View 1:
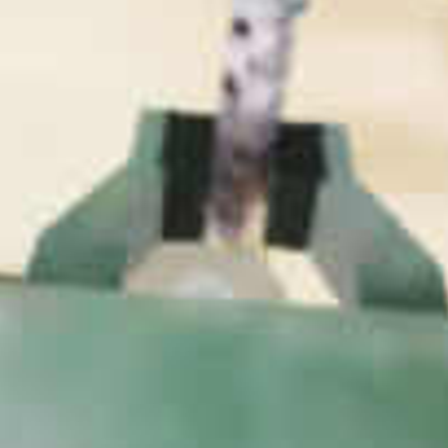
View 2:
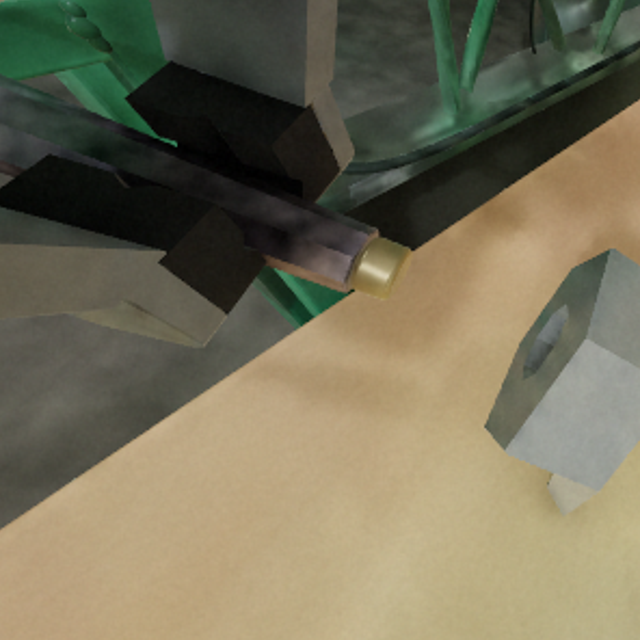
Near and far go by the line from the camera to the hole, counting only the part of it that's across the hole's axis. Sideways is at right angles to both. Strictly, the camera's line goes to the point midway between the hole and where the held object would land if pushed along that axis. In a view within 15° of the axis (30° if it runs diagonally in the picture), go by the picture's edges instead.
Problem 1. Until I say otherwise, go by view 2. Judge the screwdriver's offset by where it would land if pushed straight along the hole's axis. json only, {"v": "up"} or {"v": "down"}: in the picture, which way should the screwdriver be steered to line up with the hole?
{"v": "up"}
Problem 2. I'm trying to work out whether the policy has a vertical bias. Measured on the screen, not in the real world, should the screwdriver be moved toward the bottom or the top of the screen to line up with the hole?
Top
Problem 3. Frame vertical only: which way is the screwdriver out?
Toward the bottom
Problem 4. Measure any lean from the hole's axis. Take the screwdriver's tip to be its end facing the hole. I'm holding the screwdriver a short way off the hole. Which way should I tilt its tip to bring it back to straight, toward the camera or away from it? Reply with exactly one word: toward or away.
away
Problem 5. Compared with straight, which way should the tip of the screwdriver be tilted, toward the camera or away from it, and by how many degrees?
Away from the camera, 3°
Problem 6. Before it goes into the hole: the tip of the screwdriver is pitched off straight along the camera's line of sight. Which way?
Toward the lens
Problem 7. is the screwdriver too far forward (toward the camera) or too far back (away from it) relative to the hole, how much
too far back, 6.5 mm
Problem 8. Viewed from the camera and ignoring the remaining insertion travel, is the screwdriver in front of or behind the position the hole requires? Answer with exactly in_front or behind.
behind
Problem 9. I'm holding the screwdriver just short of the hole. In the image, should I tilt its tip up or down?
Down
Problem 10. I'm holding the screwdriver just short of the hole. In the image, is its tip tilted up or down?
Up
